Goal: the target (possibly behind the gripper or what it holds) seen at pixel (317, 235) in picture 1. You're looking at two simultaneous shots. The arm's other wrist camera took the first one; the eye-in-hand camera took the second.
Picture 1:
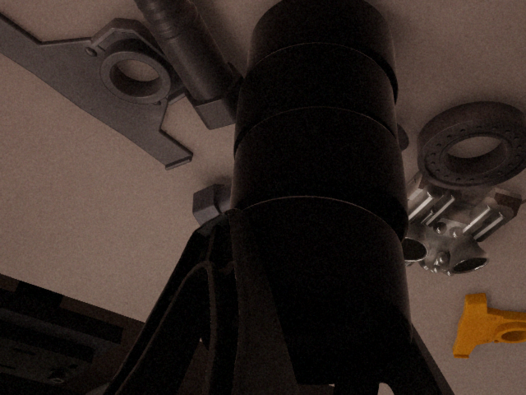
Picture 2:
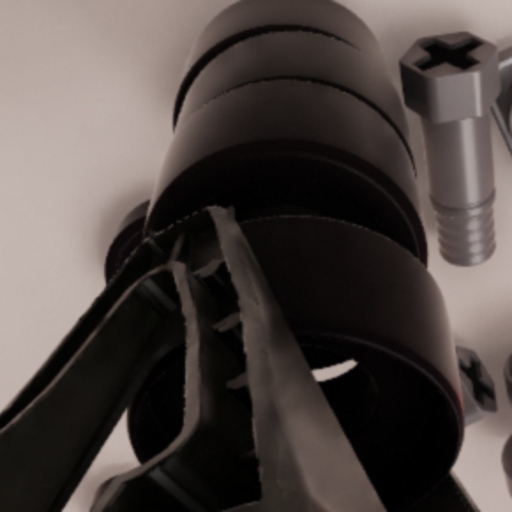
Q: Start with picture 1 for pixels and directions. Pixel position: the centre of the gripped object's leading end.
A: (305, 252)
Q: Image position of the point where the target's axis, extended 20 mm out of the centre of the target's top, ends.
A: (317, 309)
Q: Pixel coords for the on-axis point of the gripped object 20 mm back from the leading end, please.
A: (304, 329)
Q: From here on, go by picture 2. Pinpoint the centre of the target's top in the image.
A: (284, 272)
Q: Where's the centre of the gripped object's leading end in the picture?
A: (298, 326)
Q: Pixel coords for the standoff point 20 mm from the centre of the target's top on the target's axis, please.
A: (281, 357)
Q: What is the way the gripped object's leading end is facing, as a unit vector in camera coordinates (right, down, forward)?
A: [-0.02, -0.45, 0.89]
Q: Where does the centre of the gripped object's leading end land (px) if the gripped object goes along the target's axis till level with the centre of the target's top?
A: (298, 296)
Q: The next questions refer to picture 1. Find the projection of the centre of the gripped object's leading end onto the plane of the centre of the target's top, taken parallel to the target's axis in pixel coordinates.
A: (305, 226)
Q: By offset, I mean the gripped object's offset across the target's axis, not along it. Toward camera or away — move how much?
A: 4.3 mm away from the camera.
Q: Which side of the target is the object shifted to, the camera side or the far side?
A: The camera side, 4.3 mm.
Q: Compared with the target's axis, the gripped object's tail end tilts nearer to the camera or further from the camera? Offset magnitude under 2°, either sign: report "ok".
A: Nearer
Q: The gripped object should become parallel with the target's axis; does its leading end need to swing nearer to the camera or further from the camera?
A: Nearer
